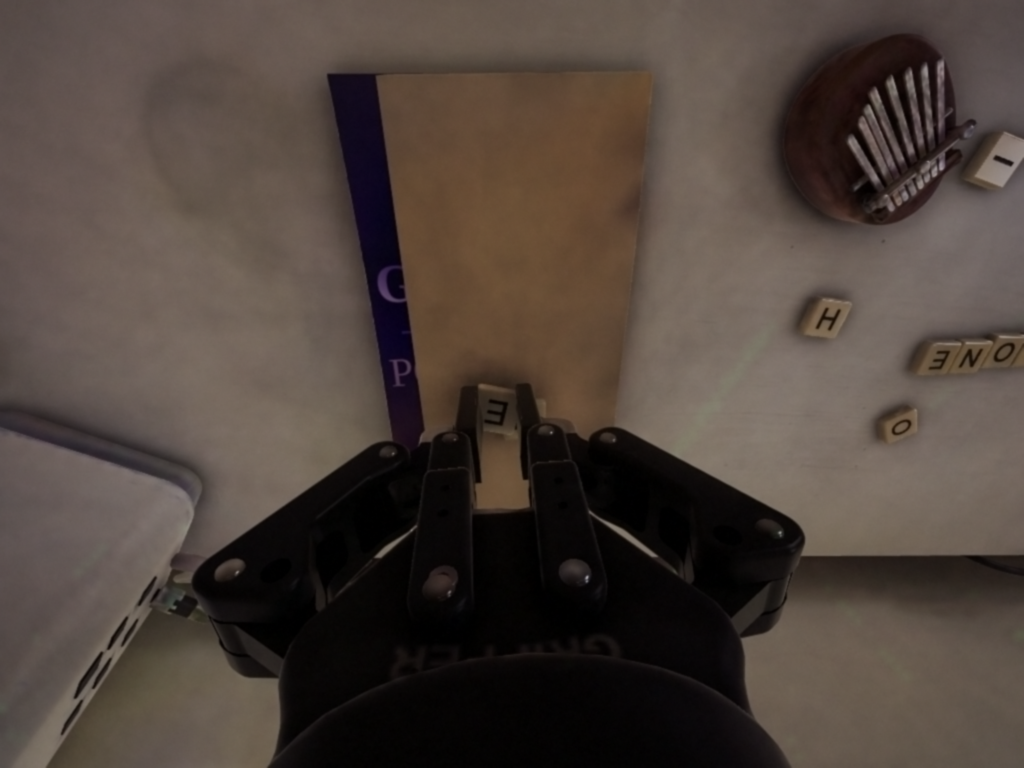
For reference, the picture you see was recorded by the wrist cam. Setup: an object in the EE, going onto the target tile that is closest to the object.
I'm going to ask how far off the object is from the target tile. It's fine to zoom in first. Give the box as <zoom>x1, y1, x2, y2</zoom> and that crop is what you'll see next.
<zoom>390, 300, 550, 460</zoom>
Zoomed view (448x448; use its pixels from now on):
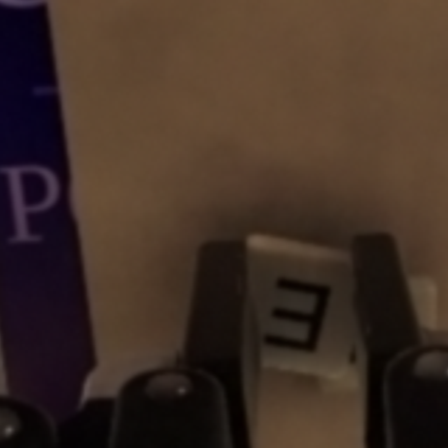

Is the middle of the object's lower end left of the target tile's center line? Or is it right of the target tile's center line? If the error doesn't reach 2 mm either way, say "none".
Left

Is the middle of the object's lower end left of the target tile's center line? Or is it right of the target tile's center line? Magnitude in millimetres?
Left, 11.5 mm

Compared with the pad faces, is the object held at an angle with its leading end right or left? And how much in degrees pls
0 degrees

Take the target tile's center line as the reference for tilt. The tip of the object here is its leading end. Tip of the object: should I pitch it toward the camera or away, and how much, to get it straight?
Toward, 6°

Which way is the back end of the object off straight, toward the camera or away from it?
Toward the camera, by 6°.

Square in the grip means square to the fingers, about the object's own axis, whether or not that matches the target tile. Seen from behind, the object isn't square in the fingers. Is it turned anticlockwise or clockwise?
clockwise

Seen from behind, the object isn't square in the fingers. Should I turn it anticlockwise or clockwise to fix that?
anticlockwise

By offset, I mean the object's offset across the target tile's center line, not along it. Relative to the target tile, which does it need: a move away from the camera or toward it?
away

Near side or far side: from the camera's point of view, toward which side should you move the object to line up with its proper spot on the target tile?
Far side

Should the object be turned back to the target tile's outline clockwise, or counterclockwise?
counterclockwise

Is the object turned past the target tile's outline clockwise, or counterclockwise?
clockwise

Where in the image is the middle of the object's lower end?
x=296, y=300

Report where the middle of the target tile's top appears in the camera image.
x=378, y=341

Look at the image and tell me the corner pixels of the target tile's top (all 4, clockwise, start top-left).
x=316, y=293, x=438, y=285, x=436, y=386, x=320, y=395

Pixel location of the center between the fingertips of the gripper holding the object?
x=298, y=298

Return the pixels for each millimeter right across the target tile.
6.2

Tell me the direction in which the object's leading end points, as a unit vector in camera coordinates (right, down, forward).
[-0.06, -0.38, 0.92]

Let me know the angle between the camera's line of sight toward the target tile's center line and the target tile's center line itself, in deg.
34 degrees

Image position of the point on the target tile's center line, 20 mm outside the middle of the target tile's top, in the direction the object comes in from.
x=395, y=415

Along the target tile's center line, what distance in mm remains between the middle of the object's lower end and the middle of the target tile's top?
5.0 mm

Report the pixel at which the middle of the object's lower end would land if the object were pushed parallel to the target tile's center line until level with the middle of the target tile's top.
x=293, y=283

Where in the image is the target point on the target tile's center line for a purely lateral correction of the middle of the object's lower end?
x=382, y=358

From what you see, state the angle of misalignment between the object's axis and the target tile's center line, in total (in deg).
6 degrees
